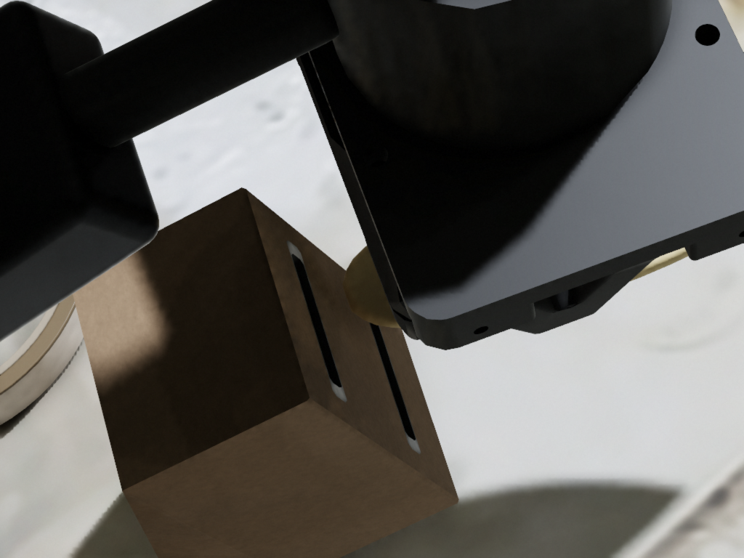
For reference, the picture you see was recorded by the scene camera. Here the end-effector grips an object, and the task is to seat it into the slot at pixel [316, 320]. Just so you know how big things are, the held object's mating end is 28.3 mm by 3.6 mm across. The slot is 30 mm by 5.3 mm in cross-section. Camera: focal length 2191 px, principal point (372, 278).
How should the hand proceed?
Tilt the object's rear end 8.5 deg toward the top of the picture and 19.3 deg nearer to the camera, pivoting on its leading end. Move the object 1.3 mm toward the bottom of the picture and 17.8 mm nearer to the camera. Then push it straight in.
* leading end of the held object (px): (346, 297)
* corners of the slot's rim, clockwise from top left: (290, 251), (302, 261), (342, 389), (330, 381)
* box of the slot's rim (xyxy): [290, 251, 342, 389]
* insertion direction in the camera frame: [-0.87, 0.43, 0.25]
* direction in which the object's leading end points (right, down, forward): [-0.95, 0.31, -0.08]
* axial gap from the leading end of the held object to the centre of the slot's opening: 2.7 mm
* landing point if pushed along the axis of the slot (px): (335, 303)
